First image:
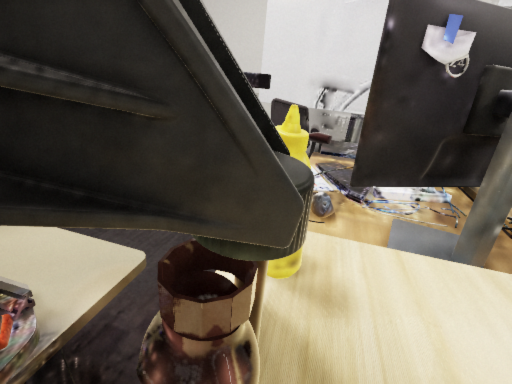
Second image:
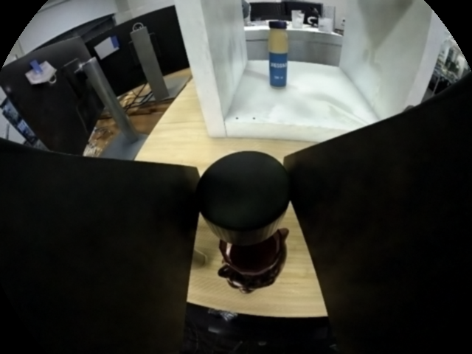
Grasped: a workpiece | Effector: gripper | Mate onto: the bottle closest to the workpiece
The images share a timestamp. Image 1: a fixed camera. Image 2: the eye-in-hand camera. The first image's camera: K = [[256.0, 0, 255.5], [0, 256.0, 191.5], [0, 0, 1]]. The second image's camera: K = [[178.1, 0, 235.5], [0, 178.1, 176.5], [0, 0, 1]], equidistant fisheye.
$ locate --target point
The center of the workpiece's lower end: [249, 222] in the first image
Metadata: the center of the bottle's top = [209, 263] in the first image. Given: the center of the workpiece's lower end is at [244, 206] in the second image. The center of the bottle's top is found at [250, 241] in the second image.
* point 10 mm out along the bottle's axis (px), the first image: [209, 239]
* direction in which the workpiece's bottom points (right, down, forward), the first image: [-0.07, 0.91, 0.40]
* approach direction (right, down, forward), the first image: [-0.09, 0.91, 0.40]
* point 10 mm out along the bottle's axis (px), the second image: [249, 236]
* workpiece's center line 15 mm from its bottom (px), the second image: [242, 189]
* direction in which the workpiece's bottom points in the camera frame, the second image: [0.10, 0.57, 0.81]
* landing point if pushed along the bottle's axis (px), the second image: [246, 219]
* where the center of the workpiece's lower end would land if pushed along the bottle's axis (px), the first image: [245, 266]
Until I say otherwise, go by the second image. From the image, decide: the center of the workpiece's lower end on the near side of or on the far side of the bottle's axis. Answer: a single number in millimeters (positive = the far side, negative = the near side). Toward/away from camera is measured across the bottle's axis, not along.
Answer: 12.7
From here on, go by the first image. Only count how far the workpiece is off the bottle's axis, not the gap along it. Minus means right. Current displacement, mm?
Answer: -12.7 mm
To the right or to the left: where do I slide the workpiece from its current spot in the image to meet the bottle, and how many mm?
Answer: To the left, 12.7 mm
